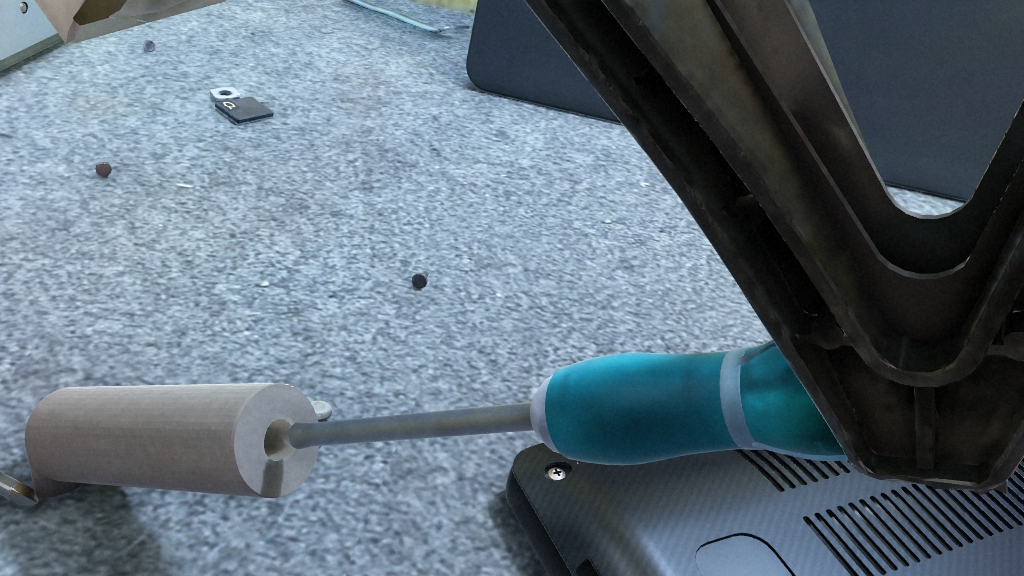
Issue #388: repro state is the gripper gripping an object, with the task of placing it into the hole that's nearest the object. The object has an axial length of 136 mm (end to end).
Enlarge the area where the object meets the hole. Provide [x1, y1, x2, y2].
[240, 320, 480, 560]
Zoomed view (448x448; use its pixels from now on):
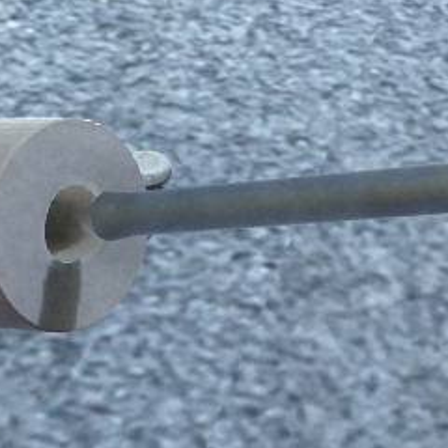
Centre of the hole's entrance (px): (73, 224)
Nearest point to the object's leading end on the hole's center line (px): (89, 224)
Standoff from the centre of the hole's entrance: 2.1 mm
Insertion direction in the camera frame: [-0.84, 0.07, 0.54]
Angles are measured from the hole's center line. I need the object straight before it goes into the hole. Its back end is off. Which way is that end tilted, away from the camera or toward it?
Toward the camera.
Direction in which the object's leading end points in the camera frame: [-0.81, 0.16, 0.56]
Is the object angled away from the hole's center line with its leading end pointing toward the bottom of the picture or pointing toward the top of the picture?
Down
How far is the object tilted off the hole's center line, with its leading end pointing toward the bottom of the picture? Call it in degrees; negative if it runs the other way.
5
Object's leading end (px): (86, 218)
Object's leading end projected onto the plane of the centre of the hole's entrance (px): (70, 217)
